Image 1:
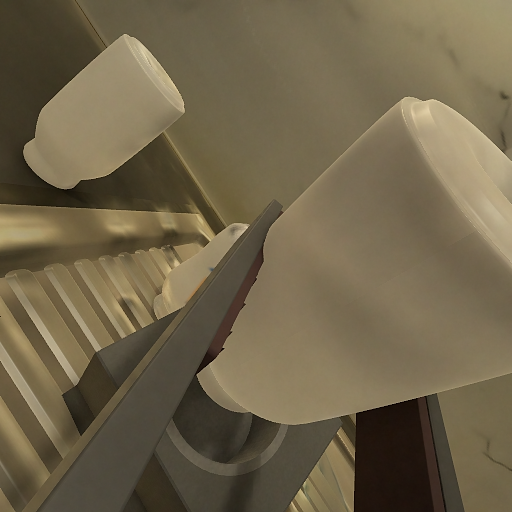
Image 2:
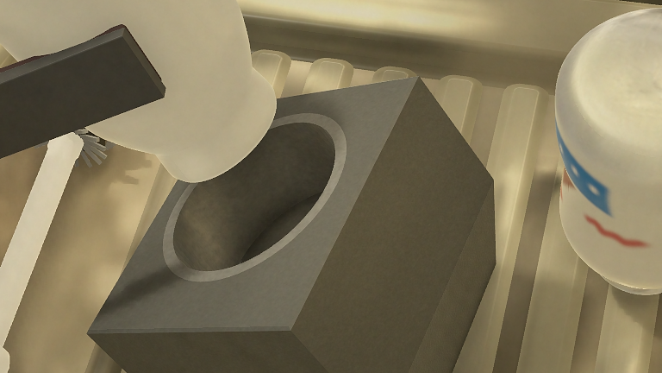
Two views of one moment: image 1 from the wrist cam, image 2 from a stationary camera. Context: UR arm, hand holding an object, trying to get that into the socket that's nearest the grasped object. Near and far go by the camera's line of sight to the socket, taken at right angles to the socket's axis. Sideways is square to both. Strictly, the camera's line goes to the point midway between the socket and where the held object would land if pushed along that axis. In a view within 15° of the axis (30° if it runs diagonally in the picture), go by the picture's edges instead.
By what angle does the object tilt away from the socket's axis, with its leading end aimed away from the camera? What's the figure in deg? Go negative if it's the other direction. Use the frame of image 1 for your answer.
+1
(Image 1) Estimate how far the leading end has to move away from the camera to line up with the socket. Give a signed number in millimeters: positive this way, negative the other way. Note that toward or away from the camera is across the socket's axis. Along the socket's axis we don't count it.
+3
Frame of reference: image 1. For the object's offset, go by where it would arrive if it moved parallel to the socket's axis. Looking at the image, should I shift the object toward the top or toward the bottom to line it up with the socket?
Shift it toward the bottom of the image.
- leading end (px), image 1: x=236, y=360
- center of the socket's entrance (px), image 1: x=230, y=387
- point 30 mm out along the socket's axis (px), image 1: x=270, y=364
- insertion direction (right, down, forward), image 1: [-0.52, 0.53, 0.67]
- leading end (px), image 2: x=224, y=133
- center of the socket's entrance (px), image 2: x=252, y=194
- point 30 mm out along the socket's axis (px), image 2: x=189, y=121
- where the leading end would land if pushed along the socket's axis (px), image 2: x=259, y=174
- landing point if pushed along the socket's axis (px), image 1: x=217, y=373
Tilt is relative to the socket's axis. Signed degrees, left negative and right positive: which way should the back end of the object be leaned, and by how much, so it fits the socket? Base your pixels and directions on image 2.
+2°
